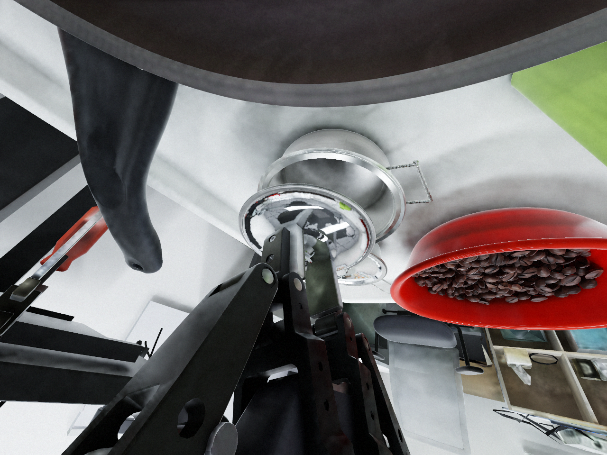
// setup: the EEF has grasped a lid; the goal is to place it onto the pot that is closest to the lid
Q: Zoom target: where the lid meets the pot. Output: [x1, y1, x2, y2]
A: [150, 80, 430, 360]
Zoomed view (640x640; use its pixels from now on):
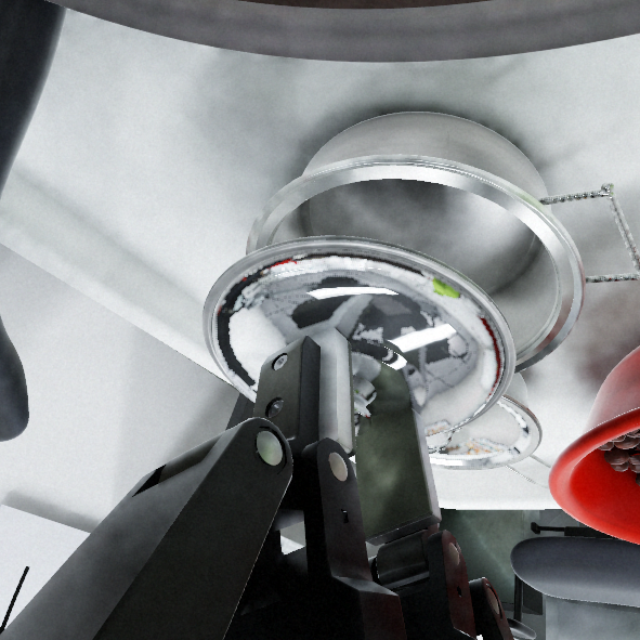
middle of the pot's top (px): (403, 303)
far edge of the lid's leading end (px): (342, 432)
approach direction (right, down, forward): [0.20, -0.80, 0.56]
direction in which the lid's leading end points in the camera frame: [0.15, -0.75, 0.64]
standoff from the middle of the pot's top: 16.9 mm
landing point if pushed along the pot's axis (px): (364, 317)
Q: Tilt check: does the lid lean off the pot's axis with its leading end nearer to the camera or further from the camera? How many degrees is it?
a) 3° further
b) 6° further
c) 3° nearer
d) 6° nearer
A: b
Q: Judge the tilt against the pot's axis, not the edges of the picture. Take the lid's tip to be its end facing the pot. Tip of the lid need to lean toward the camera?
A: Yes
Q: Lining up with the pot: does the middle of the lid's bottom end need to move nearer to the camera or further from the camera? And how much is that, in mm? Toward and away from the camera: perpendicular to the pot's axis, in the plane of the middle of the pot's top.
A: 10.9 mm nearer
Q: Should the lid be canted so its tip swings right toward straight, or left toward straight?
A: Right
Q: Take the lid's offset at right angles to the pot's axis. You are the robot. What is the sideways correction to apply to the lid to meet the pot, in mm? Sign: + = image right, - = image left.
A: +11.3 mm
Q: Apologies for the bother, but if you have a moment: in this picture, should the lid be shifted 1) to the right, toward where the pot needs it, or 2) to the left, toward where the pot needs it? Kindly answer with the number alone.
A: 1
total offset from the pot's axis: 15.7 mm
